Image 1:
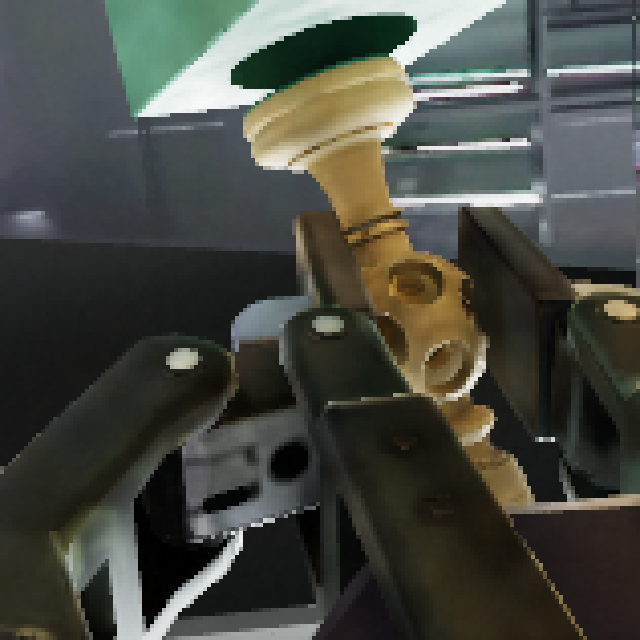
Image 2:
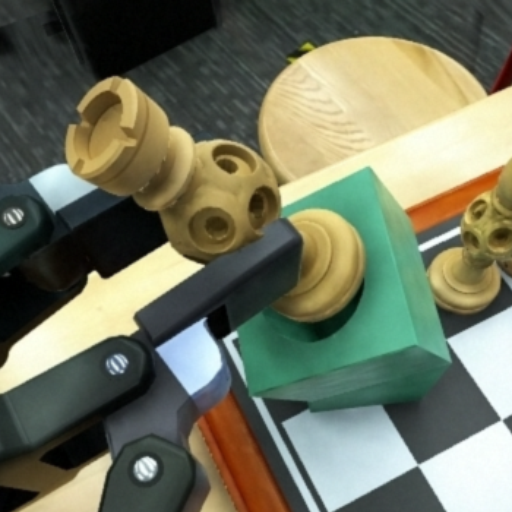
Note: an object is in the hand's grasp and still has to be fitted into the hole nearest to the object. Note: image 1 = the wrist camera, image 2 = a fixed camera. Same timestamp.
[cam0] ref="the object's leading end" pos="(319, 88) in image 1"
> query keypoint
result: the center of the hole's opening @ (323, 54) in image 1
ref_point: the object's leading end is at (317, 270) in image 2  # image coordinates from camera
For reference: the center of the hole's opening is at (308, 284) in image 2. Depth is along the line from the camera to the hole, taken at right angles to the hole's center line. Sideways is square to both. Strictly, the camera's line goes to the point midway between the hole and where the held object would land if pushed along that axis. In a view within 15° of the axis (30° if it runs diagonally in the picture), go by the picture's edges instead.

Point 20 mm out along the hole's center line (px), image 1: (356, 163)
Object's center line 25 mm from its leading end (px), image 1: (370, 221)
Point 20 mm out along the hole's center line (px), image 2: (274, 266)
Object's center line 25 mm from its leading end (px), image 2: (269, 237)
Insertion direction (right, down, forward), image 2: [0.49, 0.12, 0.86]
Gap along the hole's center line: 4.4 mm
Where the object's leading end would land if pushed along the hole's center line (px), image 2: (324, 274)
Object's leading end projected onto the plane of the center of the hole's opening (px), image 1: (312, 65)

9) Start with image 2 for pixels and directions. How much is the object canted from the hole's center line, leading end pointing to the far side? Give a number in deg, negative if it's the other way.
-4

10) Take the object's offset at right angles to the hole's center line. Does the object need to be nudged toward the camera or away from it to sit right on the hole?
Away from it

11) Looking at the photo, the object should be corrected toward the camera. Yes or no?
No

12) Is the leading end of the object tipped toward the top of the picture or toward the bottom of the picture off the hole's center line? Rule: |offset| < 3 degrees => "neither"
neither

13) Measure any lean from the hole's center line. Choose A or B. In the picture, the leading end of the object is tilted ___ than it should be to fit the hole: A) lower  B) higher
A
